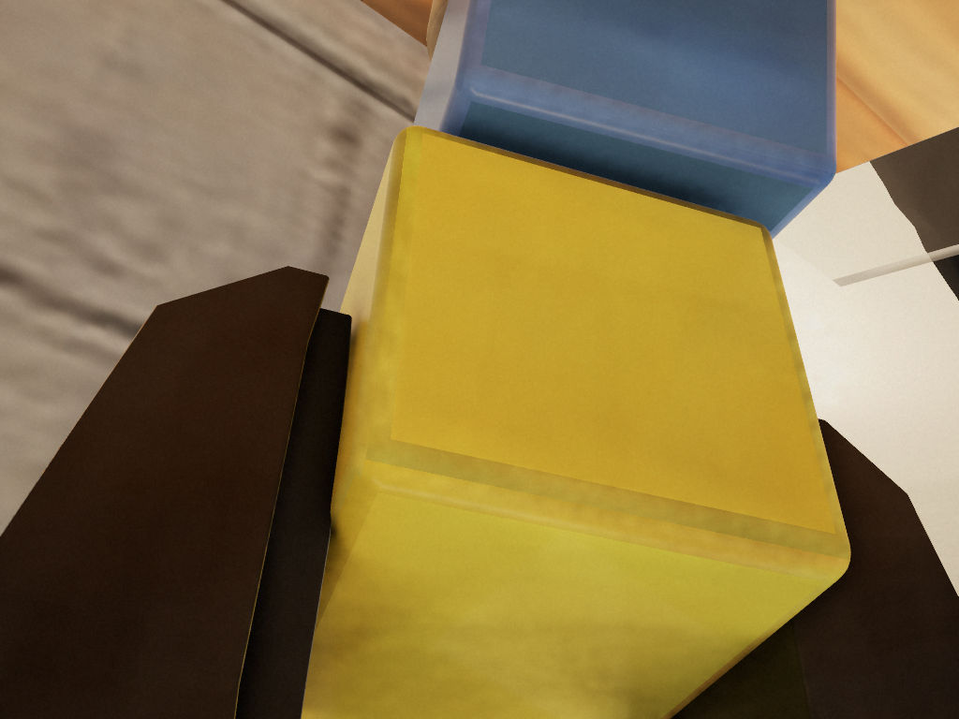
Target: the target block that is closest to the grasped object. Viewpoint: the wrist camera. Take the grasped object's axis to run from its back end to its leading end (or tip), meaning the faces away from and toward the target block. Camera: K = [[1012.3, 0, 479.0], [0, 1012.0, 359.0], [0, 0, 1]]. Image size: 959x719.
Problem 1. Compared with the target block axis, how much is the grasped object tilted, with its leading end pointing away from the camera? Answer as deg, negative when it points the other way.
+18

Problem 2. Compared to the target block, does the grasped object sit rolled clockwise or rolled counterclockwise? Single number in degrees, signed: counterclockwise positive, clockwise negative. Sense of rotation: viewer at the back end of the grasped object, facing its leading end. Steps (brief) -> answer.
Across its leading end, its midline runs from (314, 383) to (609, 448)
Matched to the target block, that would run from (313, 388) to (612, 444)
So it's rolled about 3° clockwise
Final answer: -3

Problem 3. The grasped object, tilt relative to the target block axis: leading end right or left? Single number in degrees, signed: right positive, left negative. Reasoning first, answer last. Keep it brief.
Leading end at (466, 416)
20 mm back along its center line: (457, 620)
If it were straight, that would be at (433, 642)
The difference has a component of 22.4 px right
At about 12.52 px/mm, that's 22.4 / 12.52 = 1.8 mm
Its back end leans asin(1.8 / 20) = 5° that way, so its leading end points left
Final answer: -5

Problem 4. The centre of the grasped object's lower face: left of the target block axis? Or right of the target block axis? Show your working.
Leading end at (466, 416), target block at (537, 310)
Gap along the axis ≈ 11.6 mm
Pushed straight on, it lands at (483, 303)
Its miss has a component of 54.0 px left
Scale that way ≈ 10.53 px/mm
Offset = 54.0 / 10.53 = 5.1 mm
Final answer: left

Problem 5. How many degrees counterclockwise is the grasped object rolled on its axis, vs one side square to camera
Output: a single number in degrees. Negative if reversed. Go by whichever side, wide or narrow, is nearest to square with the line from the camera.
-16
